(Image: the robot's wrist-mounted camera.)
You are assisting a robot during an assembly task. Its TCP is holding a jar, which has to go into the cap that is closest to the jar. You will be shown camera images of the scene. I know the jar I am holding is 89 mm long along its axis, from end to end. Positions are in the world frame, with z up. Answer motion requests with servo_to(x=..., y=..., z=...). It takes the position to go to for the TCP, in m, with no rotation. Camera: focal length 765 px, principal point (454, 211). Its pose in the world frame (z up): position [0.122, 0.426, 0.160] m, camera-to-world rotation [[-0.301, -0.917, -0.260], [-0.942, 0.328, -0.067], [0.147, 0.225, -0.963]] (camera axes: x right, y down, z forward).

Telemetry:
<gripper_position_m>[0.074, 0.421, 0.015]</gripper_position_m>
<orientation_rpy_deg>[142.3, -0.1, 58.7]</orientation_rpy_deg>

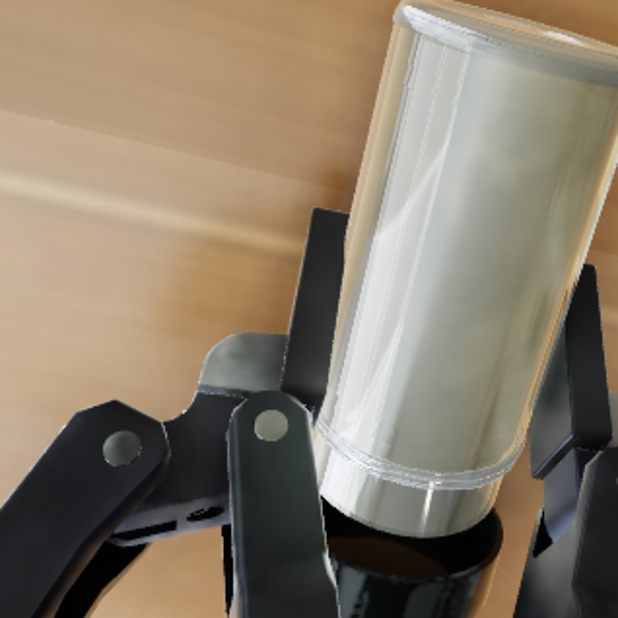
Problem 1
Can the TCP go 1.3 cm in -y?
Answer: servo_to(x=0.074, y=0.408, z=0.015)
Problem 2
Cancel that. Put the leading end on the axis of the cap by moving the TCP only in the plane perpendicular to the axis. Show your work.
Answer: Now at [0.074, 0.421, 0.015]
Move by [0.000, -0.001, 0.001]
x: 0.074 + 0.000 = 0.074
y: 0.421 - 0.001 = 0.420
z: 0.015 + 0.001 = 0.016
=> servo_to(x=0.074, y=0.420, z=0.016)
